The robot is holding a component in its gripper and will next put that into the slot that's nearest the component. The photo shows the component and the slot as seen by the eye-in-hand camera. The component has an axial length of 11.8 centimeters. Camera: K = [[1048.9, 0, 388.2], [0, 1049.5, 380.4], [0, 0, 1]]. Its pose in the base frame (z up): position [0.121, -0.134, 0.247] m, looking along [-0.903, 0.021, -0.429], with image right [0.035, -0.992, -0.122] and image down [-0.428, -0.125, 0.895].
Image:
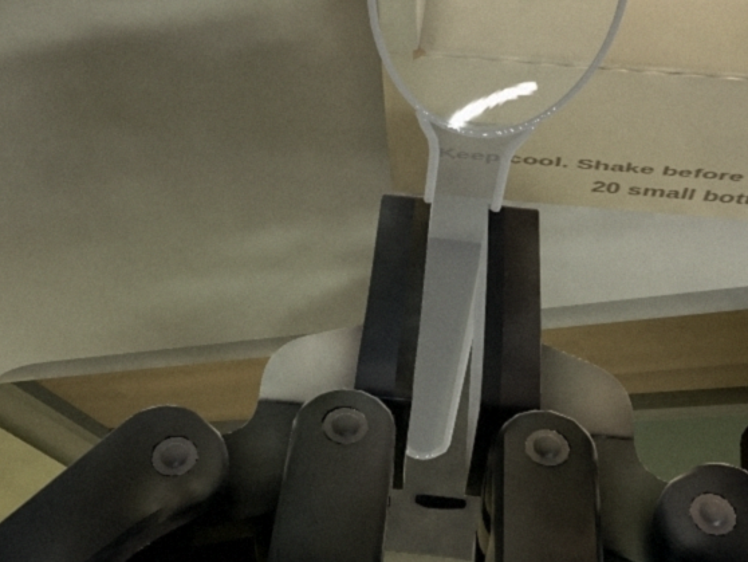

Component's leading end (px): [419, 455]
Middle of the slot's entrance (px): [440, 502]
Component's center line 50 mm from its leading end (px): [449, 281]
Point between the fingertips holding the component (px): [455, 245]
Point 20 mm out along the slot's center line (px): [447, 470]
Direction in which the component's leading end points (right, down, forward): [-0.07, 0.59, 0.80]
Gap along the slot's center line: 31.6 mm
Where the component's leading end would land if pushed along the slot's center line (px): [411, 508]
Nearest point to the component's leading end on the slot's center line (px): [453, 449]
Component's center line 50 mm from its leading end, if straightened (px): [440, 333]
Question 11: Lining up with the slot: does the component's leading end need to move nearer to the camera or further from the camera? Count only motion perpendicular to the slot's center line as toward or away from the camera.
Further
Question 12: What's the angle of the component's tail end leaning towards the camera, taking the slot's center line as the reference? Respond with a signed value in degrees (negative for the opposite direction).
-11
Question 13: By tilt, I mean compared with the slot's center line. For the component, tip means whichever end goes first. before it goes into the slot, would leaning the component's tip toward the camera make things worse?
yes
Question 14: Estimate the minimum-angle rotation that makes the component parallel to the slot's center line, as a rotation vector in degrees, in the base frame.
[0, -11, 1]
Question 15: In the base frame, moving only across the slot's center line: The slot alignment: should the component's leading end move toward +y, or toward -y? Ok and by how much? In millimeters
-y, 6.2 mm
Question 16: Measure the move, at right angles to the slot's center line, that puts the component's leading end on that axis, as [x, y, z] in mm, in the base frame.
[0.0, -6.2, -2.2]
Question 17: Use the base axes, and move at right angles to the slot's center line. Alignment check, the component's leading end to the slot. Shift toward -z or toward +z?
-z
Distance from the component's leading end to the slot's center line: 6.6 mm
